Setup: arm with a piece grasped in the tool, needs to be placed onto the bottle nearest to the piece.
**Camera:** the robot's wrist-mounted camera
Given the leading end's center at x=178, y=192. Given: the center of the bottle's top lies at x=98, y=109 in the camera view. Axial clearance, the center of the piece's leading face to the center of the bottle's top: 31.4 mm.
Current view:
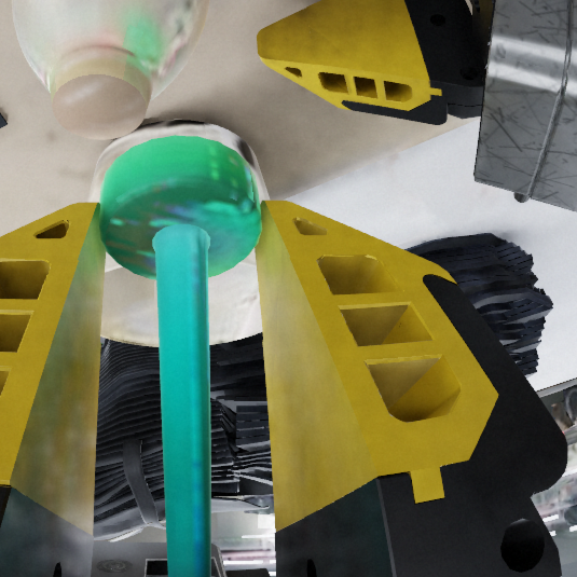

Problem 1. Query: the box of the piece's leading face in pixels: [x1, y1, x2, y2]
[101, 132, 256, 241]
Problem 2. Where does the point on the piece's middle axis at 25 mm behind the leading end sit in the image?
x=183, y=296
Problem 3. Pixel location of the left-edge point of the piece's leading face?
x=100, y=190
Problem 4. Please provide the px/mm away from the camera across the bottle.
2.7
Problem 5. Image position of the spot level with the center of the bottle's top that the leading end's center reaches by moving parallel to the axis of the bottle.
x=175, y=86
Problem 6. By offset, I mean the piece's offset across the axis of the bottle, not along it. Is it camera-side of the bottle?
Yes.
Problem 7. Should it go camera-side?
No.
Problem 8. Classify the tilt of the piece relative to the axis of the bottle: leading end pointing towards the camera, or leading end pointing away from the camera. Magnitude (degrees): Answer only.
8.8 degrees away
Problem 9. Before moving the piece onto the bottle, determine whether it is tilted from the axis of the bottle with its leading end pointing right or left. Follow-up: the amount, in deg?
0.4 degrees right
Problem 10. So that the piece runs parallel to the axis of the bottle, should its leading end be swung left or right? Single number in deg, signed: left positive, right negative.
0.4
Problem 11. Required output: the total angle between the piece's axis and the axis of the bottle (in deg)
8.8
